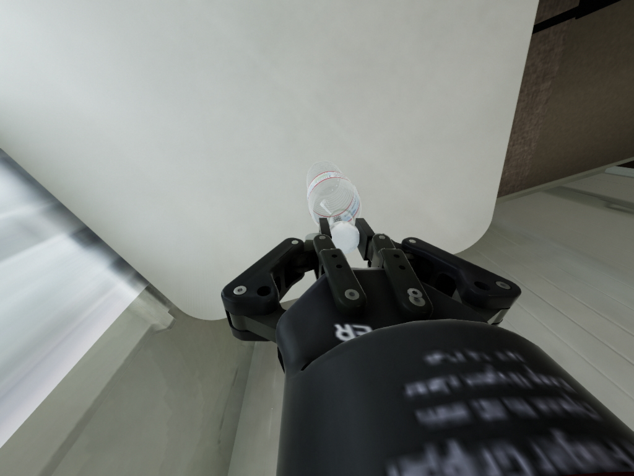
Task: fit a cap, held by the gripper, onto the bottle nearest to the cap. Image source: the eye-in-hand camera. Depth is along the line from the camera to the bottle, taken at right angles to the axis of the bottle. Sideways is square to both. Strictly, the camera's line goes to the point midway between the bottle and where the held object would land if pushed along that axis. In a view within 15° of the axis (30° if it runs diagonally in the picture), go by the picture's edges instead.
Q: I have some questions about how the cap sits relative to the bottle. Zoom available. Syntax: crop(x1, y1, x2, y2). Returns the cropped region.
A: crop(290, 190, 390, 290)
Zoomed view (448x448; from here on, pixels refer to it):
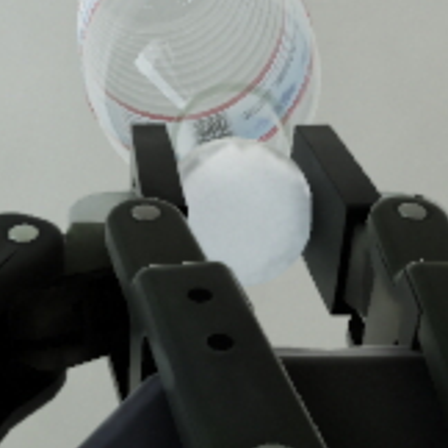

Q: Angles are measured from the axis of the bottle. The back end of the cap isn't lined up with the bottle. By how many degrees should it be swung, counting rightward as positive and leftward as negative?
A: -9°

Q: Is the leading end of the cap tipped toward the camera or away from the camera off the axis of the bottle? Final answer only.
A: Away

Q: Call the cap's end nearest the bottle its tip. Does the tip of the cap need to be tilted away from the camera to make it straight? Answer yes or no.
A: no

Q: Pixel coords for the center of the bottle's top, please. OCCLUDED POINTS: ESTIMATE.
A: [238, 162]

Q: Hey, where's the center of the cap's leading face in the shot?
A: [230, 210]

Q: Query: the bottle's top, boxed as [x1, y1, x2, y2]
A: [187, 114, 289, 207]

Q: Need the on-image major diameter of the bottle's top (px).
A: 106 px

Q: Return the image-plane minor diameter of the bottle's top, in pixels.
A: 90 px

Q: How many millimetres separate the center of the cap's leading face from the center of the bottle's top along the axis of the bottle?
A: 17.0 mm

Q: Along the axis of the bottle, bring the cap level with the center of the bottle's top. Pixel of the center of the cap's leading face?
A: [216, 169]

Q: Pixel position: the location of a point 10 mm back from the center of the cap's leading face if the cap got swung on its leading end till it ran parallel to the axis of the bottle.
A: [240, 237]
